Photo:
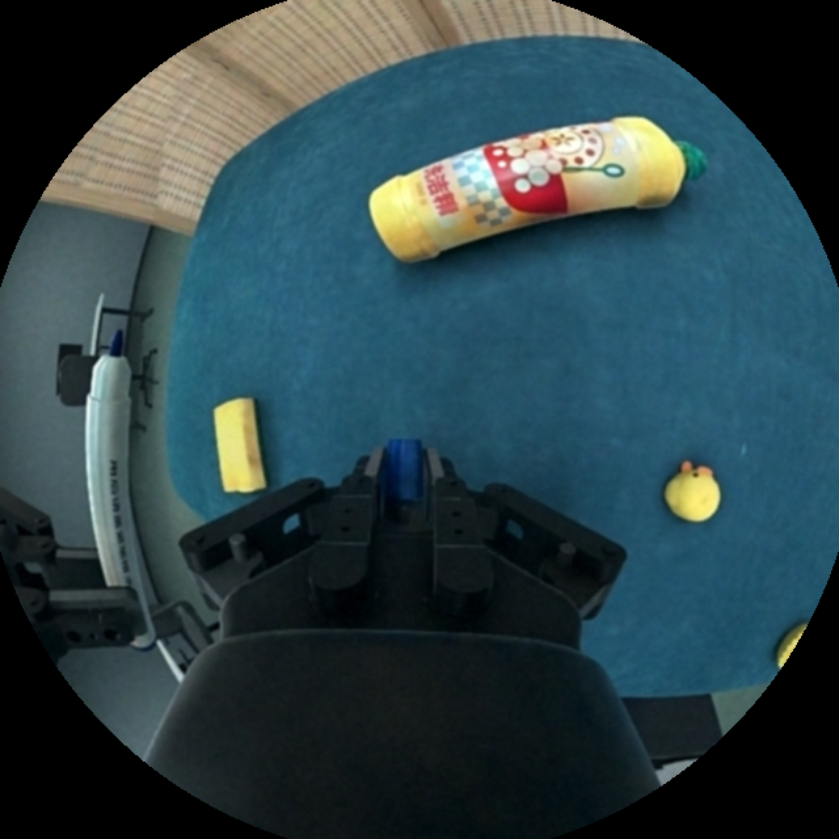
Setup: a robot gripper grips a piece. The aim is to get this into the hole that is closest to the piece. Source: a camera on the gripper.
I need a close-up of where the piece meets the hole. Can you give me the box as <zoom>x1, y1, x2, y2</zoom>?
<zoom>330, 400, 470, 540</zoom>
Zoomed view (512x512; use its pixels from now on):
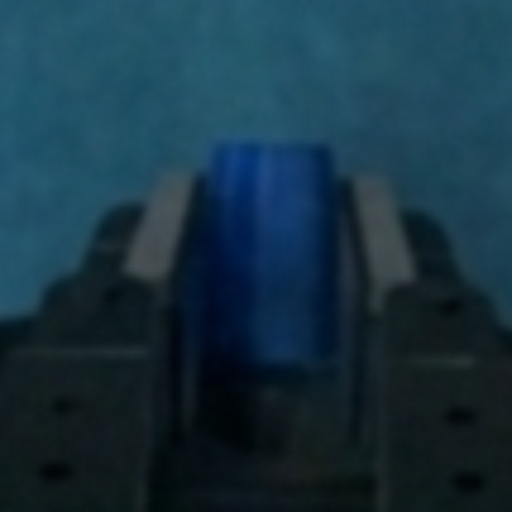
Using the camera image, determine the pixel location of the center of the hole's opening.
[259, 418]
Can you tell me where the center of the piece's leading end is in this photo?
[268, 351]
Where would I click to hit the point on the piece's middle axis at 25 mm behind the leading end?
[271, 172]
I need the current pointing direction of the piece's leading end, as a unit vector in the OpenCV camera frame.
[-0.02, 1.00, -0.08]
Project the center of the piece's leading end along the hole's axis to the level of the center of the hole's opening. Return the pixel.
[262, 377]
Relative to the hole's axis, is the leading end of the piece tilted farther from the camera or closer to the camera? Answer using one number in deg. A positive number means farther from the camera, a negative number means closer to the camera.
-13.7
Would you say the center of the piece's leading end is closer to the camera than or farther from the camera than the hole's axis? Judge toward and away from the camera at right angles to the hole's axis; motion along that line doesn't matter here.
farther
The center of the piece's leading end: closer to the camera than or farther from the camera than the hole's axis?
farther
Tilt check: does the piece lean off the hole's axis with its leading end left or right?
right
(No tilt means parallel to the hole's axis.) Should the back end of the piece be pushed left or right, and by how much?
Right, 13.2°
